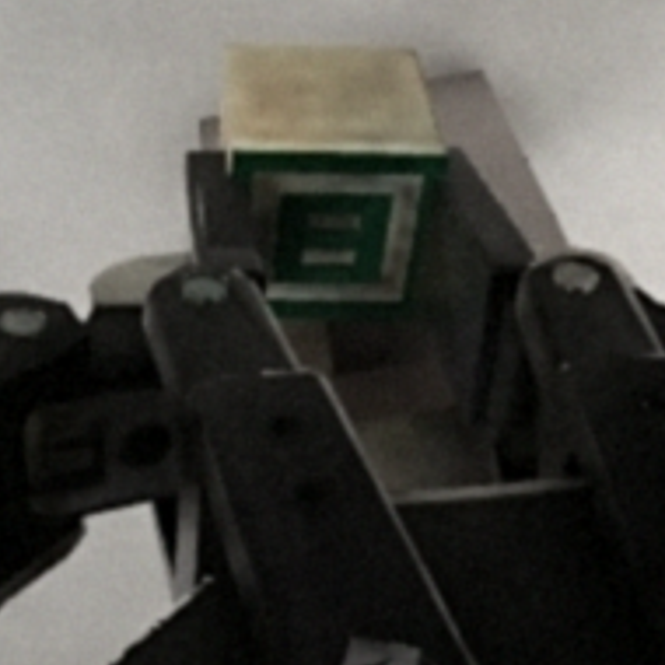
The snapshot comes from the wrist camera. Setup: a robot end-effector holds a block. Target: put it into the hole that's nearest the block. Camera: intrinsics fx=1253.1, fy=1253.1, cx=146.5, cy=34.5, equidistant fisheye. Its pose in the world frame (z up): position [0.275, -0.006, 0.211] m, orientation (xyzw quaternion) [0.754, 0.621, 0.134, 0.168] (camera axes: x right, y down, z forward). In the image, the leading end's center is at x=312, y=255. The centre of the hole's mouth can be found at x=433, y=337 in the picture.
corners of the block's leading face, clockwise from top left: x=216, y=196, x=393, y=200, x=419, y=320, x=220, y=318
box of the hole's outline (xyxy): [319, 257, 562, 426]
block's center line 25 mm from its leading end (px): x=329, y=114
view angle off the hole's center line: 50.1°
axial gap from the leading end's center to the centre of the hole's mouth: 6.2 mm
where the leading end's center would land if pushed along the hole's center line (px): x=317, y=288
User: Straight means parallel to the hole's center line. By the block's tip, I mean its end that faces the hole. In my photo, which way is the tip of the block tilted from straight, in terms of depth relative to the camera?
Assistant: Away from the camera
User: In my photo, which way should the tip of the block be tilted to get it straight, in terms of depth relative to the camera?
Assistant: Toward the camera
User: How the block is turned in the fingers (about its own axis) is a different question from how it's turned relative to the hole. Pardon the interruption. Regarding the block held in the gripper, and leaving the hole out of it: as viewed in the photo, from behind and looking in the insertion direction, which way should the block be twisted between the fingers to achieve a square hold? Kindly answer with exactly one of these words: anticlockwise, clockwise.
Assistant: anticlockwise
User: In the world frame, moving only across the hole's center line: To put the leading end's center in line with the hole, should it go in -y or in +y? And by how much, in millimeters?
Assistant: +y, 14.8 mm
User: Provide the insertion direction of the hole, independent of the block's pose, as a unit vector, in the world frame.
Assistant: [1.00, 0.00, 0.00]
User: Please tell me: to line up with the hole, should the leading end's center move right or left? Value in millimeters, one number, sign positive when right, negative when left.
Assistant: 15.9
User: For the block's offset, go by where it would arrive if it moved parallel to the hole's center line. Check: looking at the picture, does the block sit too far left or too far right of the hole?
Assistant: Too far left
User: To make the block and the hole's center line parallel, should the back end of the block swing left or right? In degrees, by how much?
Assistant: left, 12.5°
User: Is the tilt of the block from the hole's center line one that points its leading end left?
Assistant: yes
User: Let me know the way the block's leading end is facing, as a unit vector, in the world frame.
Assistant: [0.97, -0.21, -0.09]
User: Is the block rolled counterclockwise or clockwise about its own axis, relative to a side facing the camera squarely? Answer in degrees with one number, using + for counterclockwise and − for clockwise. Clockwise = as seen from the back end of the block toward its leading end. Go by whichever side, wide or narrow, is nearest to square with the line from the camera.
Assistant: 9.2
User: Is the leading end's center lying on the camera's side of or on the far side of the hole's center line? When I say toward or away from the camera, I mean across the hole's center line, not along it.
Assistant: far side
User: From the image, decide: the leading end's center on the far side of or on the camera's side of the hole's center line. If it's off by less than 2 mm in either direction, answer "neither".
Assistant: far side
